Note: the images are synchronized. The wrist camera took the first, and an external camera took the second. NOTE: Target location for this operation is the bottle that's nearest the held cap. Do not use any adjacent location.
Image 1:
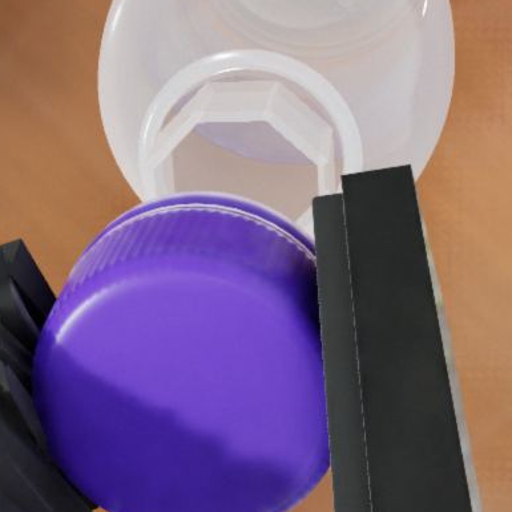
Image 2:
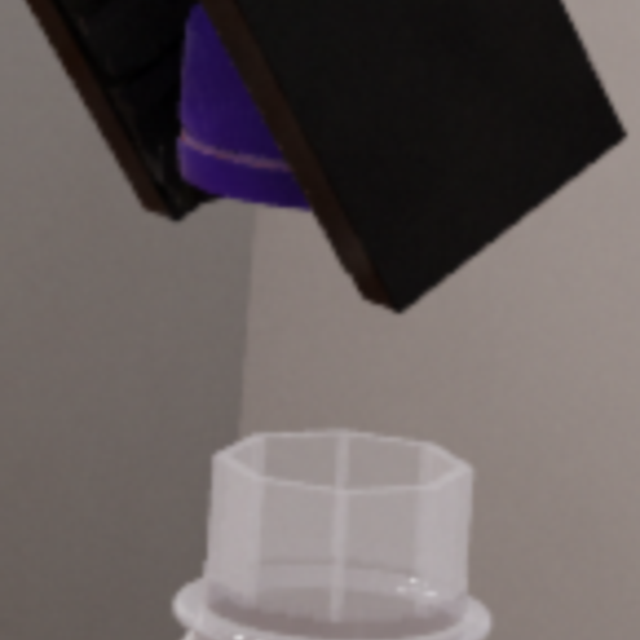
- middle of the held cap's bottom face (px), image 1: [207, 322]
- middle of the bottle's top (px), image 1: [236, 200]
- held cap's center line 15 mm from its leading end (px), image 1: [187, 398]
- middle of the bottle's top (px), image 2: [343, 460]
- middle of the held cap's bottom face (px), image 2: [335, 180]
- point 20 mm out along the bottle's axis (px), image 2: [358, 258]
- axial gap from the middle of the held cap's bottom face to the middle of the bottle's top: 27.6 mm
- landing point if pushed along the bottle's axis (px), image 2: [314, 460]
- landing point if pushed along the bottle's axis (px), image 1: [235, 221]
